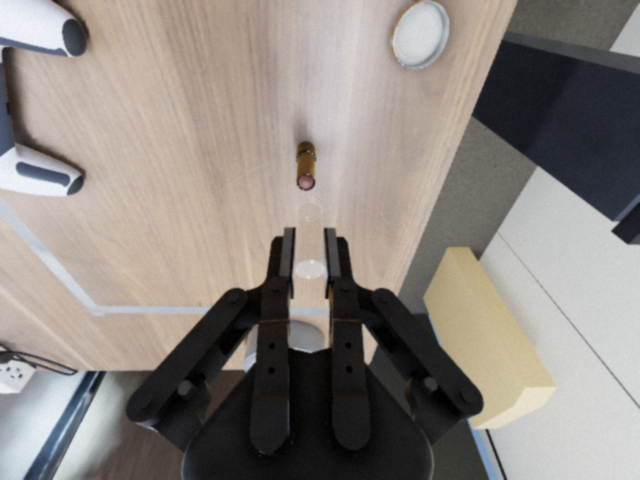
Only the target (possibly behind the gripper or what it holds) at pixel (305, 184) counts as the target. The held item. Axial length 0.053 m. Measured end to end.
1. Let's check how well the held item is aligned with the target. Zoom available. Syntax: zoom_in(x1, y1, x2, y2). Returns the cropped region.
zoom_in(260, 150, 360, 250)
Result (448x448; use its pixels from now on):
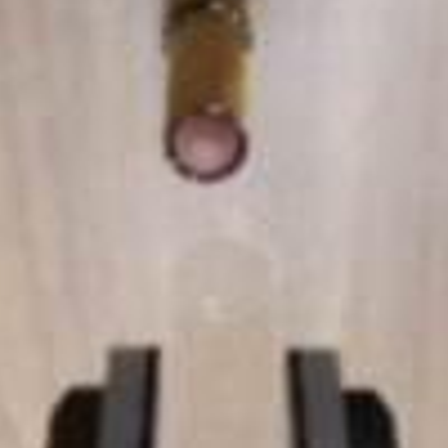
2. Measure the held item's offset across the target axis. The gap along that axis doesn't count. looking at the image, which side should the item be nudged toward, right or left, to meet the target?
left
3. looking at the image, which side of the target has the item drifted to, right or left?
right
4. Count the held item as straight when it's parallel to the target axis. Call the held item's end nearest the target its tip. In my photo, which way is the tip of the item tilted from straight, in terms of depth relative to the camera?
Toward the camera
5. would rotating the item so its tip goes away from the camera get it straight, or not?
yes
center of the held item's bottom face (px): (220,260)
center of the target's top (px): (205,155)
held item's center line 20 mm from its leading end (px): (221,353)
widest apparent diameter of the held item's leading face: 117 px
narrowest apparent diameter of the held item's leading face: 88 px
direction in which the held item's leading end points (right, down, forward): [-0.03, -0.74, 0.67]
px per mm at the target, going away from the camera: 5.1
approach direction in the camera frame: [-0.04, -0.67, 0.74]
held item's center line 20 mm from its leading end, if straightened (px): (221,342)
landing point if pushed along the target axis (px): (219,154)
